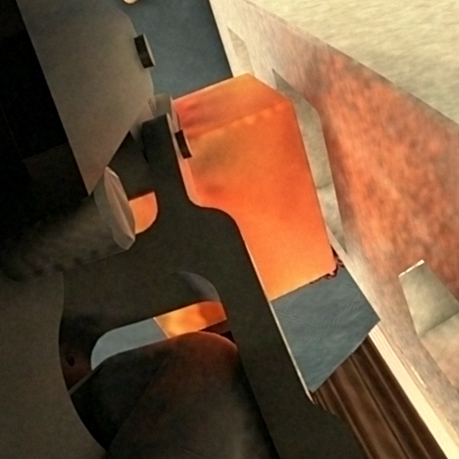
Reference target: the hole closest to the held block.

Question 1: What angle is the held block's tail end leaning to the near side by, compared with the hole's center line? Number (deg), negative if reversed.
5

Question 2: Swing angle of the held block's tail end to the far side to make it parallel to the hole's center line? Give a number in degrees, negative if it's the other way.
5
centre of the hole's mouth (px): (310, 163)

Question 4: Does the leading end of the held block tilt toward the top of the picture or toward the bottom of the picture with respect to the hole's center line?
up

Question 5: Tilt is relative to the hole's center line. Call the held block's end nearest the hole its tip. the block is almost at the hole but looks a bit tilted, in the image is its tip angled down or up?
its tip is angled up.
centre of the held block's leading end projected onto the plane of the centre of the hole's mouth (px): (319, 158)
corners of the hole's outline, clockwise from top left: (271, 67), (318, 112), (347, 256), (305, 194)

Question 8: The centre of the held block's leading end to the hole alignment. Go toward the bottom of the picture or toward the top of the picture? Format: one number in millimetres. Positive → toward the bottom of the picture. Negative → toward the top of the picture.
0
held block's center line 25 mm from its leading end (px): (218, 202)
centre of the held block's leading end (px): (293, 169)

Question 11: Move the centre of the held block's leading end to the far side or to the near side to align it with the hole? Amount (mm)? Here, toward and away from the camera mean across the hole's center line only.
far side, 15 mm

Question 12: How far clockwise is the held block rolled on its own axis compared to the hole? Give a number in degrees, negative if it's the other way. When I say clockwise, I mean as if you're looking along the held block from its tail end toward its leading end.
-7

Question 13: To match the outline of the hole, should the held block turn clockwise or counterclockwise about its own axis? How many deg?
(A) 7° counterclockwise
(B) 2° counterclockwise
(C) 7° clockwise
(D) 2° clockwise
C
